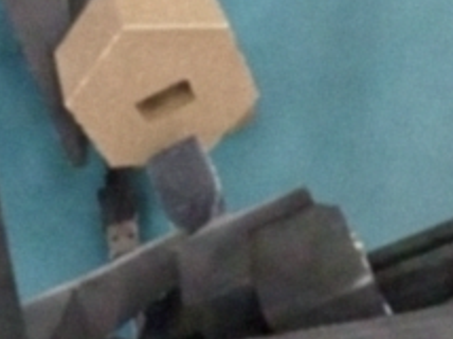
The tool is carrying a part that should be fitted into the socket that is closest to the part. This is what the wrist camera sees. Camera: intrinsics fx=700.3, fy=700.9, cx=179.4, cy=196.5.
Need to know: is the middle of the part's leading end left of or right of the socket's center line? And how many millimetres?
2.8 mm left

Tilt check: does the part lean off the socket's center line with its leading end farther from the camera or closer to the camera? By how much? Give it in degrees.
6 degrees closer

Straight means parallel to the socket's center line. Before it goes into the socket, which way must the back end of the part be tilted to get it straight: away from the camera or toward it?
The back end must be tilted 6° toward the camera.
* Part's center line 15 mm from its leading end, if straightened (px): [186, 188]
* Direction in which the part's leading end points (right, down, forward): [-0.29, -0.77, 0.57]
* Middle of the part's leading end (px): [174, 153]
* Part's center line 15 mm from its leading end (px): [189, 191]
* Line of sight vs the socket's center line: 41 degrees

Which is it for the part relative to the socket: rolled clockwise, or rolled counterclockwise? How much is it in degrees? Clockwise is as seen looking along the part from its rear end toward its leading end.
2 degrees counterclockwise
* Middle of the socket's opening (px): [166, 101]

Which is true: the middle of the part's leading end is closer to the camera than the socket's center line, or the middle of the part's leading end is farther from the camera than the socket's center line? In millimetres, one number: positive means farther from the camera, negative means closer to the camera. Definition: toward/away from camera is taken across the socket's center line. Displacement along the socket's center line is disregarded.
+1.6

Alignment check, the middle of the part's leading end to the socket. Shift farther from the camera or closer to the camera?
Closer
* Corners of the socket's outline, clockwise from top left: [133, 103], [186, 77], [198, 99], [146, 124]
